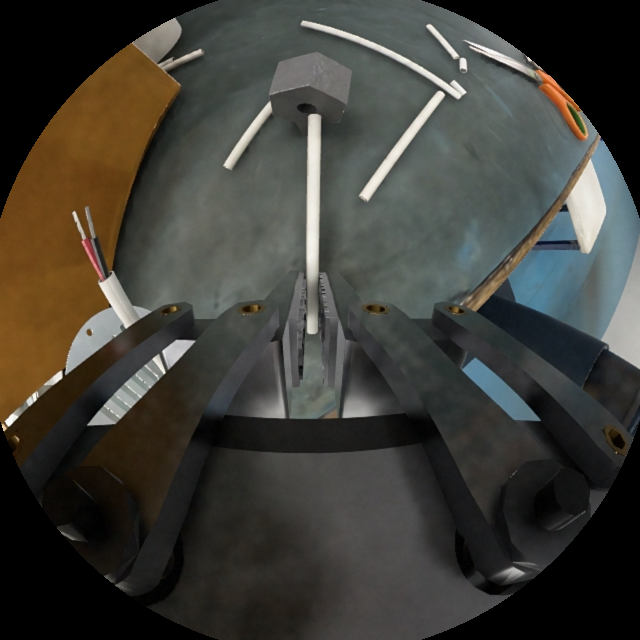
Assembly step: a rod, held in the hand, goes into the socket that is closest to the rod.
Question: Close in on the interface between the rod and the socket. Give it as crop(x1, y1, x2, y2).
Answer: crop(270, 100, 370, 200)
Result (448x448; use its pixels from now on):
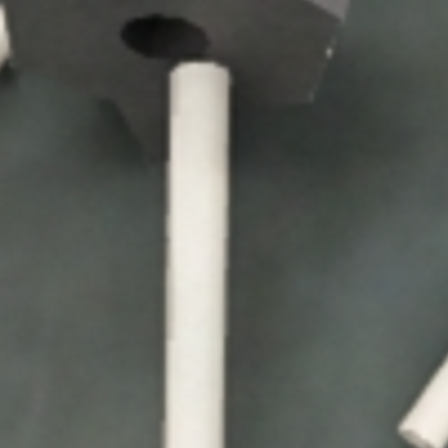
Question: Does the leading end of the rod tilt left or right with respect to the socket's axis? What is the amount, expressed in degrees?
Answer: left, 8°
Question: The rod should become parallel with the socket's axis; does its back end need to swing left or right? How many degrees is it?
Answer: left, 8°
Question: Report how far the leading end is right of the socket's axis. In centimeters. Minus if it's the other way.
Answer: 0.39
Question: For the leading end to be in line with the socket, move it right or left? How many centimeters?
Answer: left, 0.39 cm
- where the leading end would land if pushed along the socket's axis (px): (203, 58)
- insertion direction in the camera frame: [0.14, -0.94, -0.31]
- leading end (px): (200, 73)
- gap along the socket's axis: 0.20 cm
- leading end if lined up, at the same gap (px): (161, 54)
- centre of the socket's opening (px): (164, 38)
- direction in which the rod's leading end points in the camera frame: [0.02, -0.90, -0.43]
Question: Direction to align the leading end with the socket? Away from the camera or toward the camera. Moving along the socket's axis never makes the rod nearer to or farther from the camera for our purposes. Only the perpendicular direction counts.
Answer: toward
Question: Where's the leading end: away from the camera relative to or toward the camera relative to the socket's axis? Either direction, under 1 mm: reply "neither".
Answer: away
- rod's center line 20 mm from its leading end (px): (196, 256)
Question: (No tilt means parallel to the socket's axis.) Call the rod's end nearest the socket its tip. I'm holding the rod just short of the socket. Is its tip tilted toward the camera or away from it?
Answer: Toward the camera.
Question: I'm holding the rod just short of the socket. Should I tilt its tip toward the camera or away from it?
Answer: Away from the camera.
